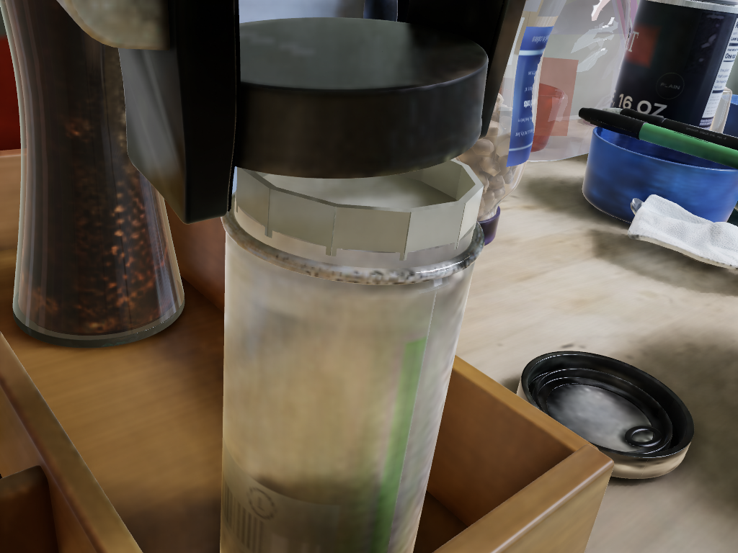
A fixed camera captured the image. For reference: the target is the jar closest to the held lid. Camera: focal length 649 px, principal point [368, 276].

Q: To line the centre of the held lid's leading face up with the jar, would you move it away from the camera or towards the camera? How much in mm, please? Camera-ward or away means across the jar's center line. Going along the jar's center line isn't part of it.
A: 3 mm away
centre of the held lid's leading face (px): [332, 120]
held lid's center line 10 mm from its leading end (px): [331, 60]
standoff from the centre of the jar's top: 8 mm
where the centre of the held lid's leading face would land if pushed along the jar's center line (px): [327, 165]
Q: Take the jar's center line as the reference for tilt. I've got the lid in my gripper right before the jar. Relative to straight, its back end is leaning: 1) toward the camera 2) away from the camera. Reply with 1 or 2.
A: 1
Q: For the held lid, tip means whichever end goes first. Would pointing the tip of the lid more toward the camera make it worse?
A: No
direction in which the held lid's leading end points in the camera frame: [-0.02, 0.85, 0.53]
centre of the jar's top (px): [360, 165]
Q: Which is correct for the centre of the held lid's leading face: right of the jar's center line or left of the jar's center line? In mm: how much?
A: 6 mm left
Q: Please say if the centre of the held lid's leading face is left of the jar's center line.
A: yes
